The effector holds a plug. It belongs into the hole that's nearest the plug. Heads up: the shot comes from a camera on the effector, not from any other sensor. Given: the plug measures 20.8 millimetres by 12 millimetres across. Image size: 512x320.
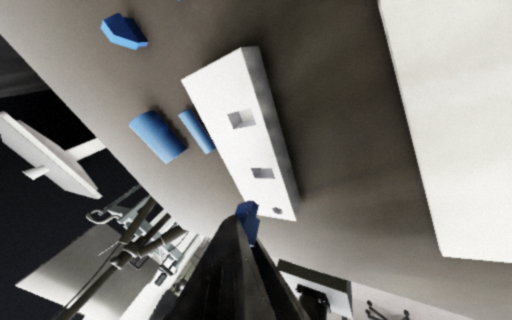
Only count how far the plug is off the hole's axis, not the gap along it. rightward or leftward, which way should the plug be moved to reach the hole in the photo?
leftward
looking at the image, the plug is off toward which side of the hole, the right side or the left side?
the right side
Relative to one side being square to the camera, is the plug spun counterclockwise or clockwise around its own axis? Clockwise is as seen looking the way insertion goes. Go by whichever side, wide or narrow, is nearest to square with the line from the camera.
Clockwise
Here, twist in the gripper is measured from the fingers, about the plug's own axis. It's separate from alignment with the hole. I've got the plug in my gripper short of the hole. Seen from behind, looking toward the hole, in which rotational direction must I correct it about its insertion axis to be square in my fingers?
Clockwise
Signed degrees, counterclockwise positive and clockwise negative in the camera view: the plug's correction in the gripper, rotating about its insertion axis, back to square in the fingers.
-7°
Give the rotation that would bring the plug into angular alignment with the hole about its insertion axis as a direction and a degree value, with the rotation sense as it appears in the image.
clockwise 21 deg
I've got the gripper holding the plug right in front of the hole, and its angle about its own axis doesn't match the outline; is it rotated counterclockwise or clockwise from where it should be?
It's rotated 21° counterclockwise from where it should be.
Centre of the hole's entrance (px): (262, 173)
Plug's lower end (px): (247, 205)
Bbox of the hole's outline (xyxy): [250, 167, 275, 178]
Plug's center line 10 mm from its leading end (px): (243, 217)
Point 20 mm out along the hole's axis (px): (253, 189)
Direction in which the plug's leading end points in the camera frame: [0.22, -0.65, 0.73]
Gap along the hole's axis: 35 mm
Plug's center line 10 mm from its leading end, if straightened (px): (241, 216)
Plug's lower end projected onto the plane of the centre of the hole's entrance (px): (264, 174)
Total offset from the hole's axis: 2 mm
